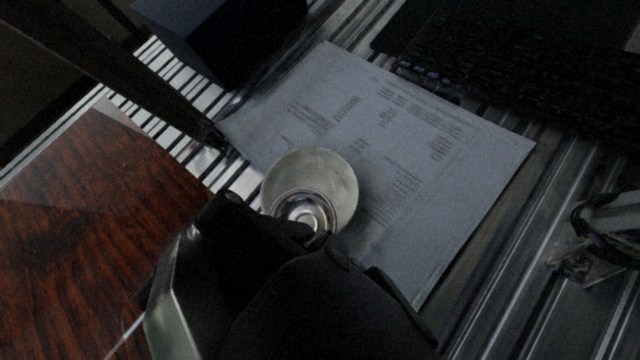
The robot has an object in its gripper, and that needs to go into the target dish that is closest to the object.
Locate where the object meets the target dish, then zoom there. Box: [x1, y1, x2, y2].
[180, 60, 480, 360]
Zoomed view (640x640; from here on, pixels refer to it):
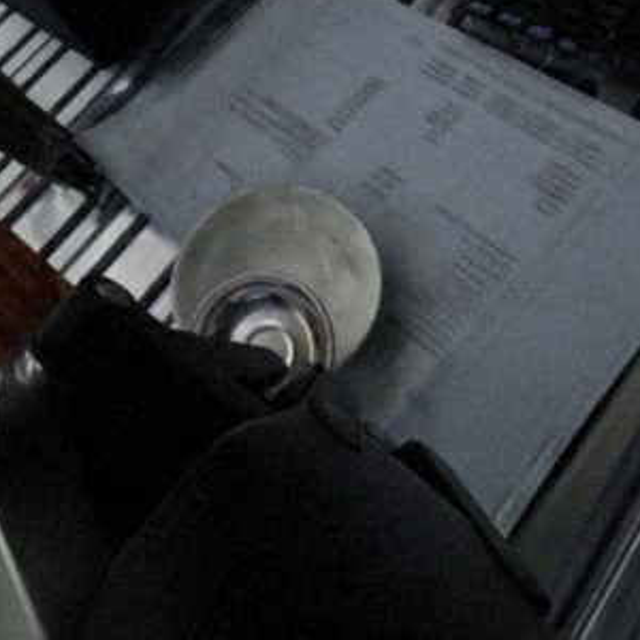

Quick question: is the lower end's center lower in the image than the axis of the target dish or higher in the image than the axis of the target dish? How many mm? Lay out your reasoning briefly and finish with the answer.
Lower end at (267, 352), target dish at (271, 278)
Gap along the axis ≈ 4.2 mm
Pushed straight in, it lands at (270, 353)
Its miss has a component of 75.1 px down in the image
Scale that way ≈ 2.19 px/mm
Offset = 75.1 / 2.19 = 34.3 mm
=> 34.3 mm lower

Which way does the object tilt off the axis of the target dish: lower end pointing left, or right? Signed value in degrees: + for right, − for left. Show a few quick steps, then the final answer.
Lower end at (267, 352)
10 mm back along its center line: (259, 350)
If it were straight, that would be at (261, 350)
The difference has a component of 2.7 px left
At about 2.38 px/mm, that's 2.7 / 2.38 = 1.1 mm
Its back end leans asin(1.1 / 10) = 6° that way, so its lower end points right
=> +6

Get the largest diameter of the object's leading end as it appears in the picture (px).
112

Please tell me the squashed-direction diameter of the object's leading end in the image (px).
101

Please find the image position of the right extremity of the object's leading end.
(321, 351)

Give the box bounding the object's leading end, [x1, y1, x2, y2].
[218, 299, 320, 410]

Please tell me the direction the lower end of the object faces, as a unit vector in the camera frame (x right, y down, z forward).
[0.29, 0.32, 0.90]
